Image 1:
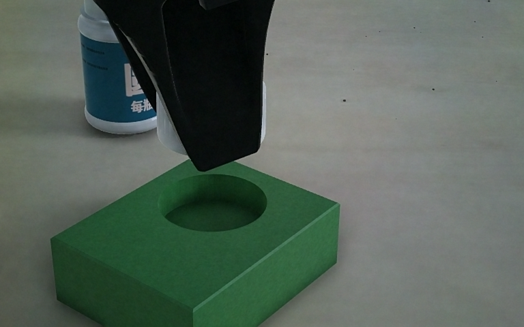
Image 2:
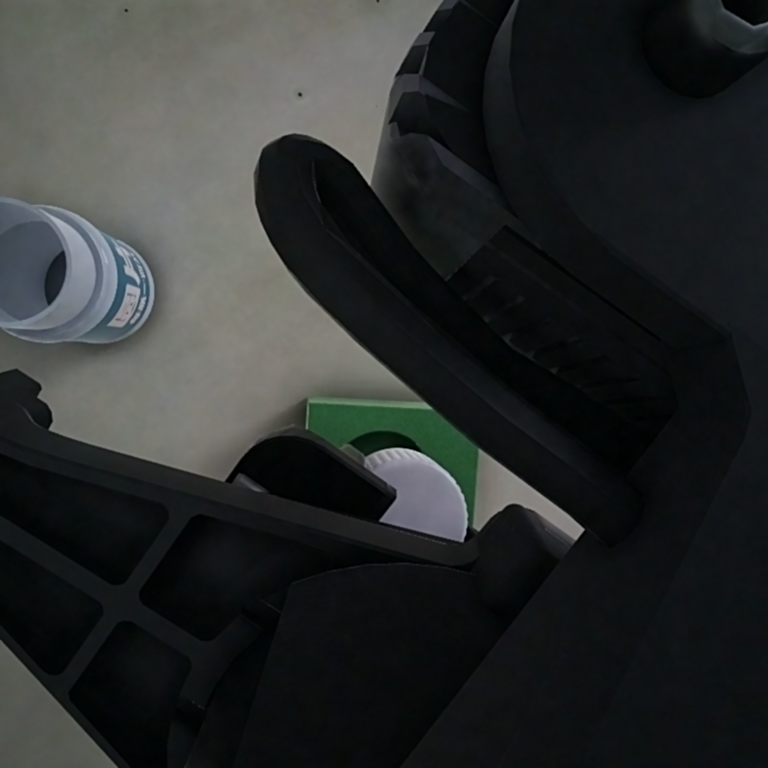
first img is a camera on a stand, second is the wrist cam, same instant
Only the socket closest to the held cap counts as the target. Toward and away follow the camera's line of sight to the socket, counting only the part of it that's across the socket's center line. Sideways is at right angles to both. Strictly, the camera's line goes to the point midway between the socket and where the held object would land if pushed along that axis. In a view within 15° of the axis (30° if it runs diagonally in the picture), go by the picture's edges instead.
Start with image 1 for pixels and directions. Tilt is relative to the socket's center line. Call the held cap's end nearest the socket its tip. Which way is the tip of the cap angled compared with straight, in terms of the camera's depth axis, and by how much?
Toward the camera, 2°

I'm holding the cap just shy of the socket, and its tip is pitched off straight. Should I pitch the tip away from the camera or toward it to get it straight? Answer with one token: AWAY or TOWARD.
AWAY
